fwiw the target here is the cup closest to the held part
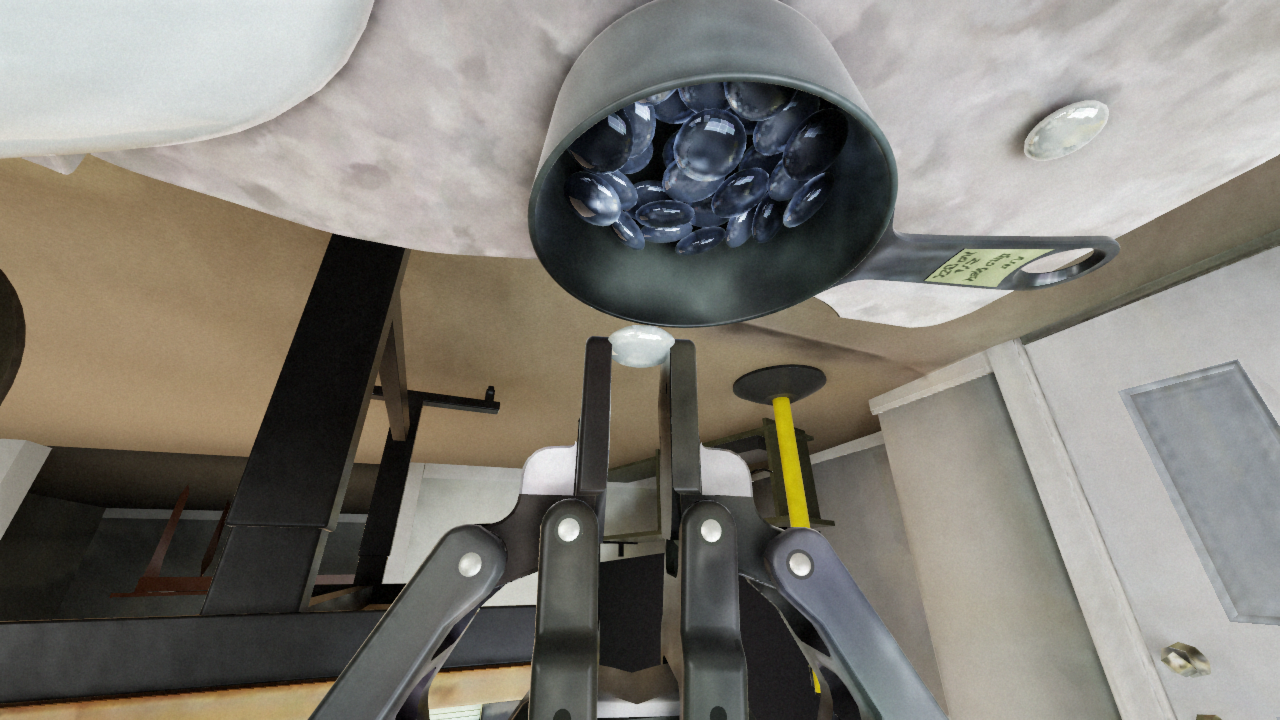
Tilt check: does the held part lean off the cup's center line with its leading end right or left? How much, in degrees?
right, 1°

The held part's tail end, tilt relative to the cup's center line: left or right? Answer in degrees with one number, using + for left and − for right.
1

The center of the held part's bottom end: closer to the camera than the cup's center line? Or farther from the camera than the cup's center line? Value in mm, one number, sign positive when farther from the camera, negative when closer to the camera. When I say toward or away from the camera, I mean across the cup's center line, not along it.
9

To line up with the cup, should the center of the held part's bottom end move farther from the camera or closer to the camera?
closer
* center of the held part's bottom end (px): (640, 333)
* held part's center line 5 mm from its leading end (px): (640, 351)
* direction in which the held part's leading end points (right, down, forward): [0.00, -0.90, 0.43]
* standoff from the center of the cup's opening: 20 mm
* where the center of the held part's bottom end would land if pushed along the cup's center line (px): (639, 270)
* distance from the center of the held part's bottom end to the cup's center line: 19 mm
